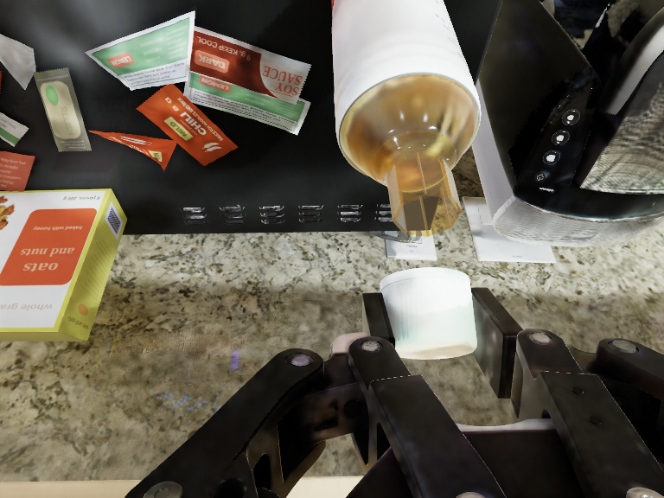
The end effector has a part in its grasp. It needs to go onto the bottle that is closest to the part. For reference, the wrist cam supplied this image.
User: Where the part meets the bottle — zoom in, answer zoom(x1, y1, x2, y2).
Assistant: zoom(320, 160, 550, 390)
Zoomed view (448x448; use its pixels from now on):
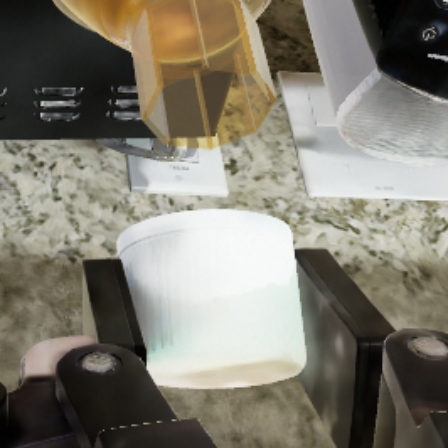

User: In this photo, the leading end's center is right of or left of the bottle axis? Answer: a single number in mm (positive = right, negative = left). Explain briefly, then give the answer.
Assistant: Leading end at (202, 239), bottle at (208, 109)
Gap along the axis ≈ 28.4 mm
Pushed straight on, it lands at (180, 121)
Its miss has a component of 29.1 px left
Scale that way ≈ 5.04 px/mm
Offset = 29.1 / 5.04 = 5.8 mm
Final answer: -5.8

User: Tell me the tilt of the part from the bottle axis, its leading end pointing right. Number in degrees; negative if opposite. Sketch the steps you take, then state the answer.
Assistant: Leading end at (202, 239)
20 mm back along its center line: (209, 346)
If it were straight, that would be at (220, 338)
The difference has a component of 13.1 px left
At about 5.86 px/mm, that's 13.1 / 5.86 = 2.2 mm
Its rear end leans asin(2.2 / 20) = 6° that way, so its leading end points right
Final answer: +6

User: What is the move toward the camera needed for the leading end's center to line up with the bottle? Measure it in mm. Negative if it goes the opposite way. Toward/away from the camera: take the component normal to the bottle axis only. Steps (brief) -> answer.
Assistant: Leading end at (202, 239), bottle at (208, 109)
Gap along the axis ≈ 28.4 mm
Pushed straight on, it lands at (180, 121)
Its miss has a component of 5.7 px away from the camera
Scale that way ≈ 3.1 px/mm
Offset = 5.7 / 3.1 = 1.8 mm
Final answer: +1.8

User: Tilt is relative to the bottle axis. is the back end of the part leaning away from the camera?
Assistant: yes

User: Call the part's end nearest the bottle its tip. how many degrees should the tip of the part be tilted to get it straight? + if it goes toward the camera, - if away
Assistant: -11°
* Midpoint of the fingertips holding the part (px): (198, 301)
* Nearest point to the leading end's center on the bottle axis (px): (233, 228)
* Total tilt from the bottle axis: 13 deg
